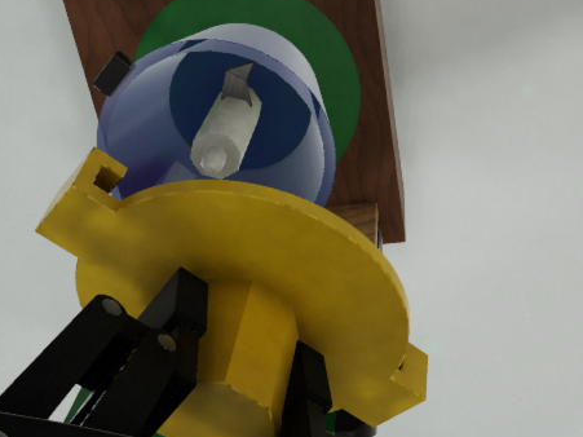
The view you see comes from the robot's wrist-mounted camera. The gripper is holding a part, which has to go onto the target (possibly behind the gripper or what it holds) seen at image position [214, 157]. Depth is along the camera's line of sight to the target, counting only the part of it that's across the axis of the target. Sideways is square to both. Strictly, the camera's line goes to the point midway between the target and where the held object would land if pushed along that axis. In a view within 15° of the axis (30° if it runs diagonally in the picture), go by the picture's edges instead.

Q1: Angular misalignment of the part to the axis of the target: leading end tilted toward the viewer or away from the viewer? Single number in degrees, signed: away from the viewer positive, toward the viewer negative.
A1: -15

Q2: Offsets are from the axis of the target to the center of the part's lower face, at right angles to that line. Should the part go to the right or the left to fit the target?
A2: It should go to the left.

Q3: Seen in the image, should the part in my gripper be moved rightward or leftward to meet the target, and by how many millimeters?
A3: Leftward, 18.5 mm

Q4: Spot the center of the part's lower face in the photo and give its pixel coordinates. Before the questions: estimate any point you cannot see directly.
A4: (250, 276)

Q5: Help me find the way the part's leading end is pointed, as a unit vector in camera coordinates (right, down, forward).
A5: [0.17, -0.65, 0.74]

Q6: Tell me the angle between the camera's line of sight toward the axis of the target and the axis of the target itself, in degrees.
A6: 27 degrees

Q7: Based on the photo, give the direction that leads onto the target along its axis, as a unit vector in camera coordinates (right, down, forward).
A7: [0.12, -0.44, 0.89]

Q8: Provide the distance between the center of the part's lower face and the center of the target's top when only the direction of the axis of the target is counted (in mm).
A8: 55.9 mm

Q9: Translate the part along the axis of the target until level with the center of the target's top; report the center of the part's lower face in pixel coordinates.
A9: (282, 166)

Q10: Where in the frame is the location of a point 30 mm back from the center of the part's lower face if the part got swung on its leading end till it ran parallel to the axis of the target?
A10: (224, 365)

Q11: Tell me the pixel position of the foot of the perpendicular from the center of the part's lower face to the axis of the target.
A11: (163, 263)

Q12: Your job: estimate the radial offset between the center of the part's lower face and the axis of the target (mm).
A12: 19.1 mm

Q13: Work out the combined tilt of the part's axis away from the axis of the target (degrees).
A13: 15 degrees
